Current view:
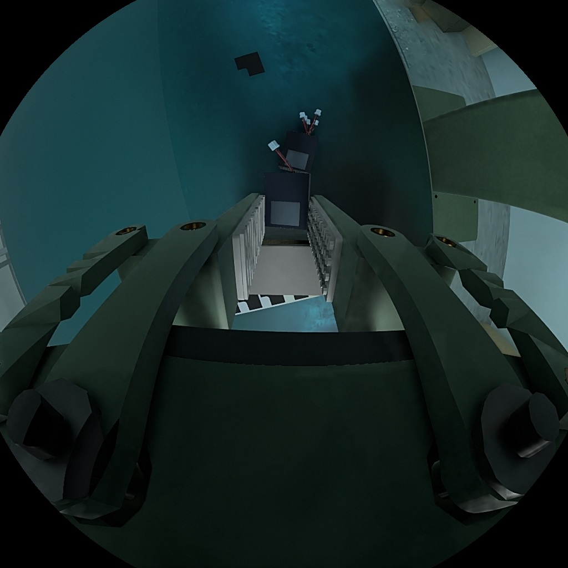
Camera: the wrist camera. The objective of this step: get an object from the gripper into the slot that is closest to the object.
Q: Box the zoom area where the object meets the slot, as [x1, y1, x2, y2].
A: [180, 120, 370, 310]
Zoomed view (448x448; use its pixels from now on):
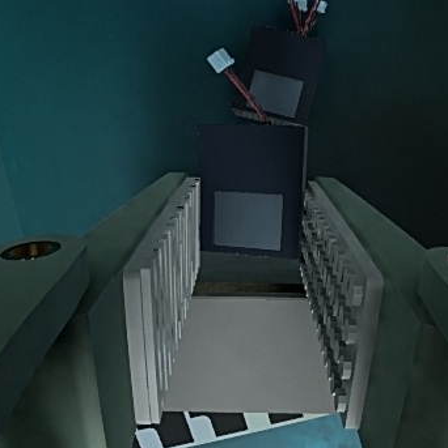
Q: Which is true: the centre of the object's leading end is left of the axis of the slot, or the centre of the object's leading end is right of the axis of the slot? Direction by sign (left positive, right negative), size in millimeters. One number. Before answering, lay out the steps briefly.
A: Leading end at [248, 253], slot at [249, 287]
Gap along the axis ≈ 10.3 mm
Pushed straight in, it lands at [247, 294]
Its miss has a component of 1.8 px left
Scale that way ≈ 4.03 px/mm
Offset = 1.8 / 4.03 = 0.4 mm
Final answer: 0.4
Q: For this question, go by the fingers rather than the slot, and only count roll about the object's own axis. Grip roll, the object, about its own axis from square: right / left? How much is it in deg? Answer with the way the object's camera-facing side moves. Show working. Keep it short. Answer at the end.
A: Across its leading end, its midline runs from [199, 249] to [299, 258]
Square in the fingers, that would run from [196, 252] to [300, 255]
So it's rolled about 16° left
Final answer: left, 16°
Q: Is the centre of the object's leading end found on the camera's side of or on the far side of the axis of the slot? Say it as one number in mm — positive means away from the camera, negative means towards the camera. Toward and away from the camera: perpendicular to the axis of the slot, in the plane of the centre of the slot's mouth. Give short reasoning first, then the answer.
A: Leading end at [248, 253], slot at [249, 287]
Gap along the axis ≈ 10.3 mm
Pushed straight in, it lands at [247, 294]
Its miss has a component of 7.5 px towards the camera
Scale that way ≈ 0.96 px/mm
Offset = 7.5 / 0.96 = 7.8 mm
Final answer: -7.8
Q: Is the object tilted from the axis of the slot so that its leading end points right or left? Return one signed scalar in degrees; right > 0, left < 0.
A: -1
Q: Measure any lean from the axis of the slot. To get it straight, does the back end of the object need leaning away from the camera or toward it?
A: Away from the camera
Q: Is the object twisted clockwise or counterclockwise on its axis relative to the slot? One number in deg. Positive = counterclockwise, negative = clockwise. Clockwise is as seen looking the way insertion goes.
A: -16
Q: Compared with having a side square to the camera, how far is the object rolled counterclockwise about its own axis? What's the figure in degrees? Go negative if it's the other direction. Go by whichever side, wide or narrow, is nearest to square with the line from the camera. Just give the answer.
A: -16
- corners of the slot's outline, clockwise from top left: [192, 282], [306, 284], [311, 293], [188, 291]
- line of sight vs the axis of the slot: 76°
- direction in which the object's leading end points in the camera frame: [-0.03, 0.90, 0.44]
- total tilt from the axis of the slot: 2°
